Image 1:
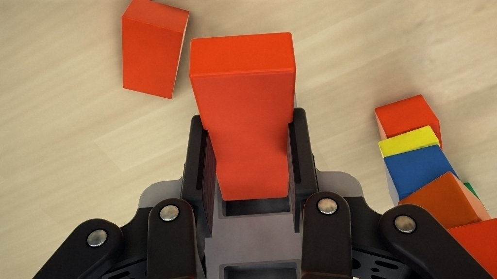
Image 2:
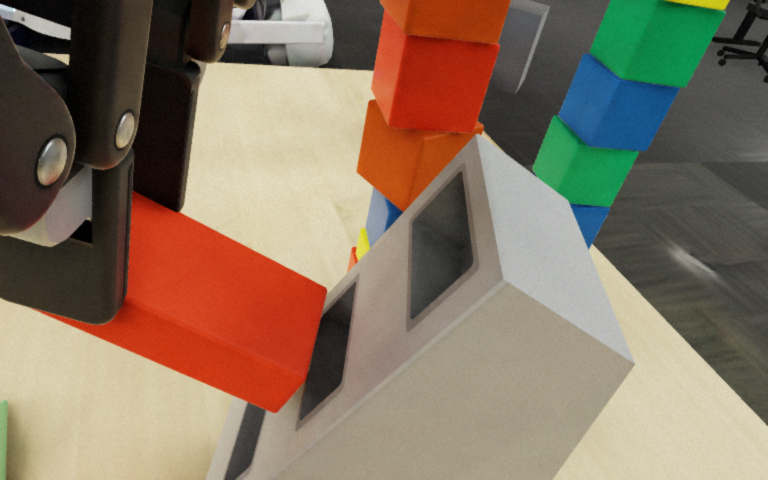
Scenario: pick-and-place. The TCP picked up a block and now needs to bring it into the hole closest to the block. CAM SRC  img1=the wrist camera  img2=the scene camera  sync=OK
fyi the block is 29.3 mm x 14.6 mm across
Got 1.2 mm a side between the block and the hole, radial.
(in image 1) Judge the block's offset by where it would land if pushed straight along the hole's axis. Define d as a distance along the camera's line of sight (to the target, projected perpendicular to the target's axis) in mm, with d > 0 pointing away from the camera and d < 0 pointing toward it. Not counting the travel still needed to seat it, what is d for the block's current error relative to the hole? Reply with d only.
4.1
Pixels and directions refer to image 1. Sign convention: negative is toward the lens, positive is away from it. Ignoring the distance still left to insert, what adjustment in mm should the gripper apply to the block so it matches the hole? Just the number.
-4.1
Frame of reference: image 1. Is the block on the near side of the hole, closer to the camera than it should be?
No
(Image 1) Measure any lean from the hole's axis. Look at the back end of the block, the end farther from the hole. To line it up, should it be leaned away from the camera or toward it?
Toward it
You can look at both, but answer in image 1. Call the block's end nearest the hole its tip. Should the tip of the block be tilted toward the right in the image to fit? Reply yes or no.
yes
